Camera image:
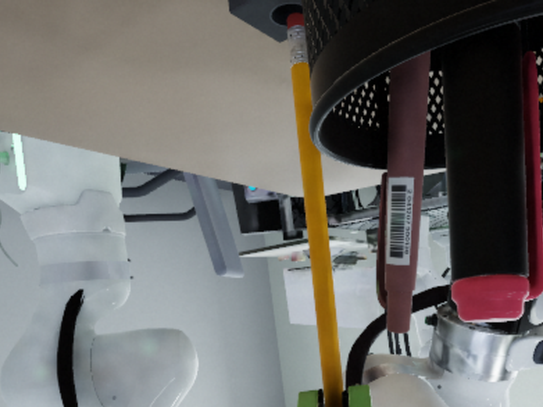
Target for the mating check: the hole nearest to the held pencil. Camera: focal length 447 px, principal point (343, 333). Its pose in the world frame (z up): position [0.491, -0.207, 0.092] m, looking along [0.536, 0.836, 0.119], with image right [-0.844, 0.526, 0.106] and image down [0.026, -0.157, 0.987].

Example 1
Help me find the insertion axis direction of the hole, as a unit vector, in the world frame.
[0.00, 0.00, -1.00]
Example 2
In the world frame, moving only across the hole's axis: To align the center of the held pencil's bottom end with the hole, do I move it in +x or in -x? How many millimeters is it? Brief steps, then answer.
Move right ≈ -2.0 mm, along [-0.82, 0.57, 0.00]
Move away from the camera ≈ 0.8 mm, along [0.57, 0.82, 0.00]
x: -2.0 × -0.82 + 0.8 × 0.57 = 2.1 mm
Answer: +x, 2.1 mm
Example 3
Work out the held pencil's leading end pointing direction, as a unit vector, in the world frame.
[0.03, 0.06, -1.00]
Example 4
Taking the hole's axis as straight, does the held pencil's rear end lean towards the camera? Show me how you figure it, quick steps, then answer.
Leading end at (296, 18)
50 mm back along its center line: (311, 165)
If it were straight, that would be at (312, 168)
The difference has a component of 2.3 px towards the camera
At about 0.72 px/mm, that's 2.3 / 0.72 = 3.2 mm
Its rear end leans asin(3.2 / 50) = 4° that way, so its leading end points away from the camera
Answer: yes
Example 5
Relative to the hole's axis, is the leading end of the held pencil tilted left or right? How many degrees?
right, 1 degree
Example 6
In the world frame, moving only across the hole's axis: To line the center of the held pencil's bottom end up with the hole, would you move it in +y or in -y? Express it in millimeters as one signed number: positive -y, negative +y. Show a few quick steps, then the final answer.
Move right ≈ -2.0 mm, along [-0.82, 0.57, 0.00]
Move away from the camera ≈ 0.8 mm, along [0.57, 0.82, 0.00]
y: -2.0 × 0.57 + 0.8 × 0.82 = -0.5 mm
Answer: 0.5
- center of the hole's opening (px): (290, 15)
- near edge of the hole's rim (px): (288, 3)
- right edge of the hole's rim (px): (308, 13)
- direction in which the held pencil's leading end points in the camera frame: [-0.10, -0.99, -0.06]
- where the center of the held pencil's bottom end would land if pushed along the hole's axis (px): (295, 13)
